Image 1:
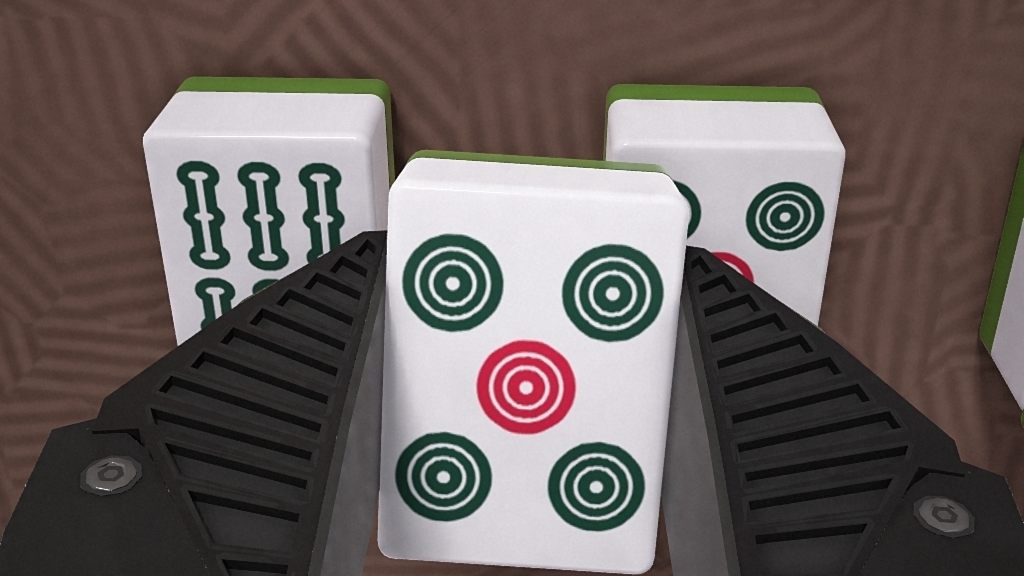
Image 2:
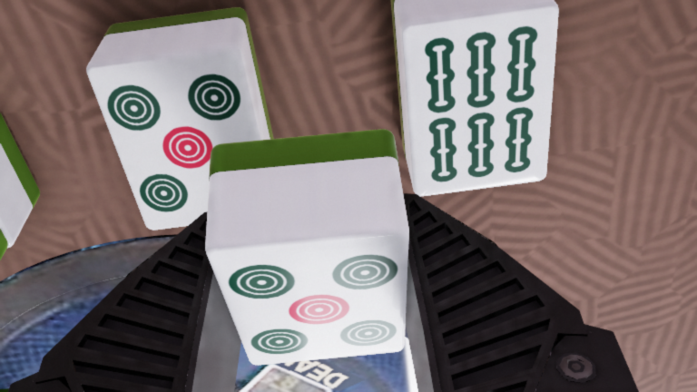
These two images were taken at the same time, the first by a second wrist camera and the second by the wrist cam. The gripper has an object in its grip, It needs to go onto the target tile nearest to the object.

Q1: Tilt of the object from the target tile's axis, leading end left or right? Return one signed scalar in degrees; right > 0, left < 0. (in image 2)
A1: -4
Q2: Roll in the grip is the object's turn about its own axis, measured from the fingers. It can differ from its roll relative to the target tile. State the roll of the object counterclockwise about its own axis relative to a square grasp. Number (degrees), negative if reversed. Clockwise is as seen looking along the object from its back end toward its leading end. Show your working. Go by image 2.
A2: Across its leading end, its midline runs from (232, 216) to (393, 201)
Square in the fingers, that would run from (232, 217) to (393, 201)
So it's rolled about 1° clockwise
So: -1
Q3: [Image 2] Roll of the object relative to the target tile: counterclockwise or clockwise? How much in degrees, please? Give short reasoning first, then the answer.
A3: Across its leading end, its midline runs from (232, 216) to (393, 201)
Matched to the target tile, that would run from (233, 219) to (392, 199)
So it's rolled about 3° clockwise
So: clockwise, 3 degrees
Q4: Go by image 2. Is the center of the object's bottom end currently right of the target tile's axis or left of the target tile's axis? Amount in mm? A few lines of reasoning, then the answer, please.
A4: Leading end at (312, 209), target tile at (188, 148)
Gap along the axis ≈ 23.5 mm
Pushed straight on, it lands at (311, 152)
Its miss has a component of 122.7 px right
Scale that way ≈ 4.07 px/mm
Offset = 122.7 / 4.07 = 30.1 mm
So: right, 30.1 mm
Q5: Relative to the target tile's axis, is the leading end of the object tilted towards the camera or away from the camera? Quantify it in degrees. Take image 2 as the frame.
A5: towards, 15 degrees
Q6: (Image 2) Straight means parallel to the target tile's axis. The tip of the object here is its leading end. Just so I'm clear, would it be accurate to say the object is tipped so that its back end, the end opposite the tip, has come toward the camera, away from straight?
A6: No
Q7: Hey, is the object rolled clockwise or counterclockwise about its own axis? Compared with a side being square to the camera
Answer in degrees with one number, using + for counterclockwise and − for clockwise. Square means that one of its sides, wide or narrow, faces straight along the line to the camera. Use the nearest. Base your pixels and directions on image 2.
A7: 3
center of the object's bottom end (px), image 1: (528, 328)
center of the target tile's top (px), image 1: (715, 284)
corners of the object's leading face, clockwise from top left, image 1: (410, 147), (670, 163), (638, 496), (397, 480)
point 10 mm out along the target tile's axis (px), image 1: (723, 317)
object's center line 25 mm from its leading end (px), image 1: (526, 388)
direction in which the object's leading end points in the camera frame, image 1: [0.02, -0.26, 0.97]
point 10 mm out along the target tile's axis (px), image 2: (182, 171)
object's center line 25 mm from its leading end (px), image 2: (318, 309)
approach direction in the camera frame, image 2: [-0.06, -0.59, 0.80]
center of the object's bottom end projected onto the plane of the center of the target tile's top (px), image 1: (532, 249)
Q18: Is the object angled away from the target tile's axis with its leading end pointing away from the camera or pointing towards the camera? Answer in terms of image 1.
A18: away
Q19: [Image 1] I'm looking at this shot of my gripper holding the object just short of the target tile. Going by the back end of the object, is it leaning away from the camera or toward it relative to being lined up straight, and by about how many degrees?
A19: Toward the camera, 15°
